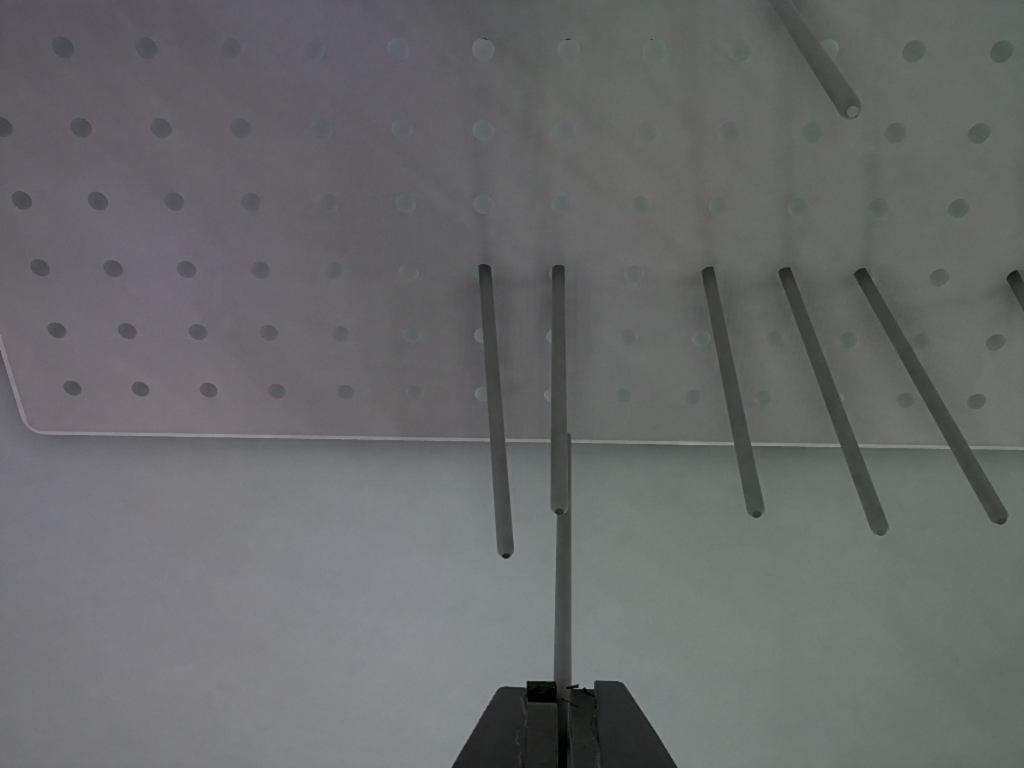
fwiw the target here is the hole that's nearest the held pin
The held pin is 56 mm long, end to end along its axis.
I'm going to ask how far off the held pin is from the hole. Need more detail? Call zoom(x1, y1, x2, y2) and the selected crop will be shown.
zoom(410, 350, 700, 640)
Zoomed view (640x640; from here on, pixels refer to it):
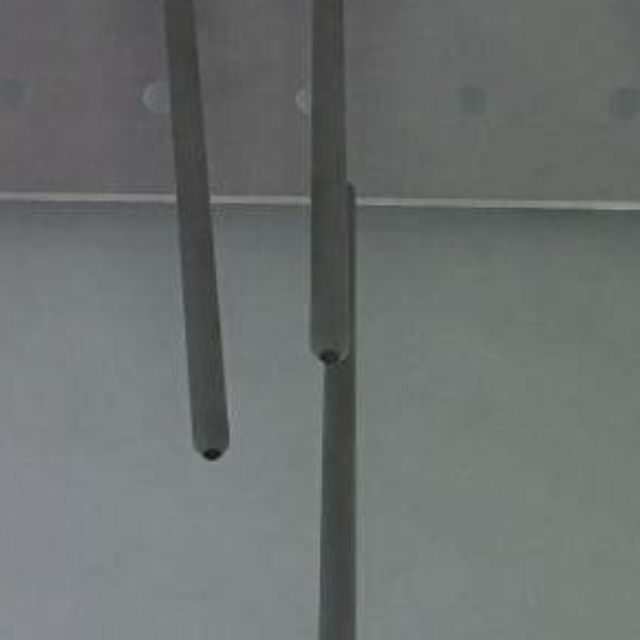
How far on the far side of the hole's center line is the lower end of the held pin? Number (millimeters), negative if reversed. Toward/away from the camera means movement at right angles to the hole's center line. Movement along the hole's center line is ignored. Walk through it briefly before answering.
Leading end at (341, 187), hole at (316, 99)
Gap along the axis ≈ 12.6 mm
Pushed straight in, it lands at (340, 68)
Its miss has a component of 30.2 px to the near side
Scale that way ≈ 12.86 px/mm
Offset = 30.2 / 12.86 = 2.3 mm
=> -2.3
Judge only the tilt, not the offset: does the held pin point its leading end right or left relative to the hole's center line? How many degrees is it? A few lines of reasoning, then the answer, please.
Leading end at (341, 187)
30 mm back along its center line: (338, 508)
If it were straight, that would be at (346, 560)
The difference has a component of 7.9 px left
At about 20.76 px/mm, that's 7.9 / 20.76 = 0.4 mm
Its tail end leans asin(0.4 / 30) = 1° that way, so its leading end points right
=> 1 degree right
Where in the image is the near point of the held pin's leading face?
(341, 175)
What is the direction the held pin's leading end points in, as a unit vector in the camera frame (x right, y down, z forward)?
[0.05, -0.47, 0.88]
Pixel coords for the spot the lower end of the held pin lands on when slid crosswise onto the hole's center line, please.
(316, 219)
